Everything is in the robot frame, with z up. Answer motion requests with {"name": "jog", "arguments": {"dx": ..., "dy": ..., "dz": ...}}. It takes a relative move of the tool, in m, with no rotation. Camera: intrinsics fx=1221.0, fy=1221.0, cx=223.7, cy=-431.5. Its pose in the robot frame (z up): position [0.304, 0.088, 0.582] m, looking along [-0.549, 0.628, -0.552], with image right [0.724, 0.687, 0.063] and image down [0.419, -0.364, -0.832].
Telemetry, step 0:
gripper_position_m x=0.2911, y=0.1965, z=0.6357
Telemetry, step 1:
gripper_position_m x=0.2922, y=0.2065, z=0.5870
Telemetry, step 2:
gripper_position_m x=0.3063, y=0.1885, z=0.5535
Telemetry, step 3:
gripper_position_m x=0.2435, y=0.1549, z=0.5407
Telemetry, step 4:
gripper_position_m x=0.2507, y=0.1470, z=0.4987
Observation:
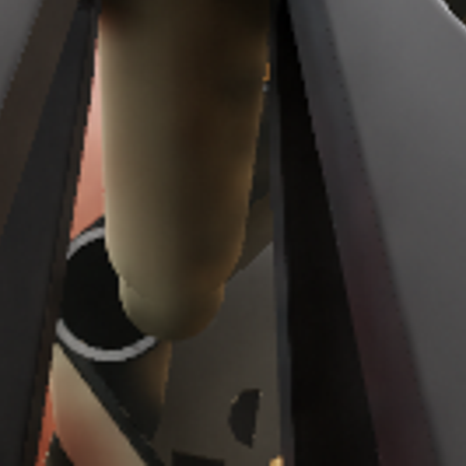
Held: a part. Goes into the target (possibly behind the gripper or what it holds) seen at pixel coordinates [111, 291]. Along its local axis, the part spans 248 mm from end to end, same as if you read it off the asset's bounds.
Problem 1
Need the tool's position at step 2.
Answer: x=0.3063, y=0.1885, z=0.5535

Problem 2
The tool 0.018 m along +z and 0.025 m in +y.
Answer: {"name": "jog", "arguments": {"dx": 0.0000, "dy": 0.0250, "dz": 0.0180}}
